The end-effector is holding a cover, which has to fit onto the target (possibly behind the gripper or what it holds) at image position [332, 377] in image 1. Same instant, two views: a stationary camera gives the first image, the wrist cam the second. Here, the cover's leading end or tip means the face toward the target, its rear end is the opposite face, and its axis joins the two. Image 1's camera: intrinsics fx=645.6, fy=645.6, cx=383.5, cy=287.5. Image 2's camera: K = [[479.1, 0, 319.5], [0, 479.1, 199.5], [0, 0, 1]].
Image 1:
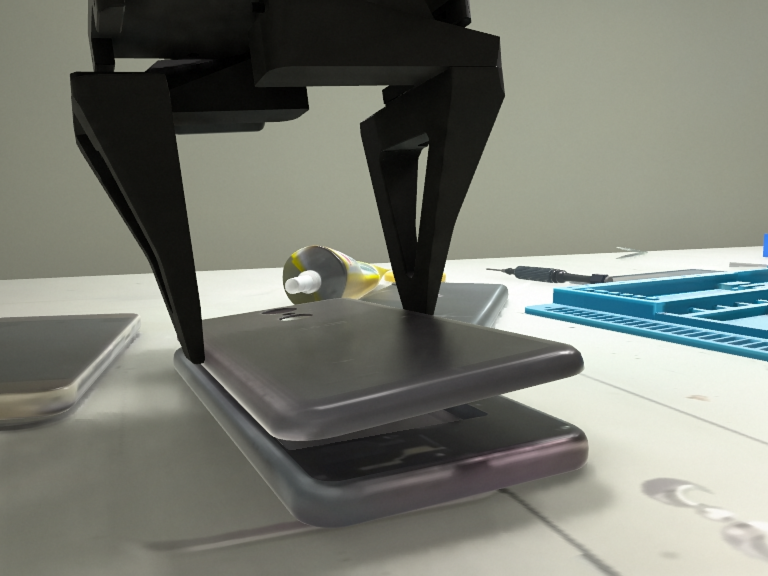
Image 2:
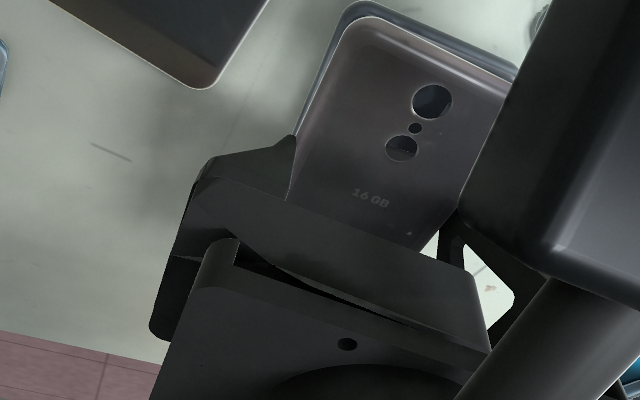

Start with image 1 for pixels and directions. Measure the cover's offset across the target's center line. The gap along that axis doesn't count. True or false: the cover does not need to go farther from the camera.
False
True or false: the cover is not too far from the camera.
True
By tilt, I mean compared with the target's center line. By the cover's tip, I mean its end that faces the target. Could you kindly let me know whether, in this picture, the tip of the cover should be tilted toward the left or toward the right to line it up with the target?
The tip should be tilted toward the left.
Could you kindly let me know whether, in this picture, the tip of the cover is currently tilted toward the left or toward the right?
The tip is tilted toward the right.
